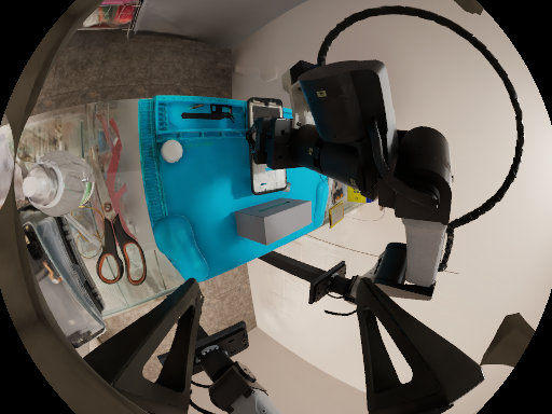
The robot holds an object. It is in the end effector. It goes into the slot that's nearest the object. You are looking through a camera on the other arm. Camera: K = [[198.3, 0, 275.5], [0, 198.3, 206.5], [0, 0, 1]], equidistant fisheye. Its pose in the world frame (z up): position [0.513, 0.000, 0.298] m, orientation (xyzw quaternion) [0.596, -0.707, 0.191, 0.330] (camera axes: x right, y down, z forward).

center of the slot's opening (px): (275, 206)
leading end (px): (270, 192)
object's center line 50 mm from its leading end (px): (268, 164)
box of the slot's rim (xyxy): [258, 201, 290, 211]
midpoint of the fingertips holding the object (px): (266, 134)
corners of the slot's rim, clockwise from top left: (258, 210), (287, 201), (290, 202), (262, 211)
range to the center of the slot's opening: 35.6 cm
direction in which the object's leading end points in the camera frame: [0.07, 0.97, 0.25]
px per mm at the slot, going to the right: 0.6
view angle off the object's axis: 80°
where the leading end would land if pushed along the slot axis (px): (271, 206)
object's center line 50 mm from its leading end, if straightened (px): (268, 164)

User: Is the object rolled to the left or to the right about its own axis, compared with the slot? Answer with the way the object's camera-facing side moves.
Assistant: left

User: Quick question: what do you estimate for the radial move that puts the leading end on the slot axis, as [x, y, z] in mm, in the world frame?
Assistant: [0.0, -7.0, 3.2]

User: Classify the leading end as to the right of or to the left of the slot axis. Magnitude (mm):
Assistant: left, 7.3 mm

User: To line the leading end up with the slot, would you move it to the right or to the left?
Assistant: right

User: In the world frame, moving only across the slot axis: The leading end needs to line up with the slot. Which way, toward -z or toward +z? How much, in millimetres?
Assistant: Hard to tell from this view: somewhere between 4.0 mm -z and 8.0 mm +z. I'd look again from closer, or from another side.

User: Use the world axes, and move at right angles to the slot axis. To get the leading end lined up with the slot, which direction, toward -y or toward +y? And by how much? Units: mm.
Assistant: Hard to tell from this view: probably between 9.0 mm -y and 2.0 mm +y. A closer look or another angle would help.

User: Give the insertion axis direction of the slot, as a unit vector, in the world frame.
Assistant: [-1.00, 0.00, 0.00]
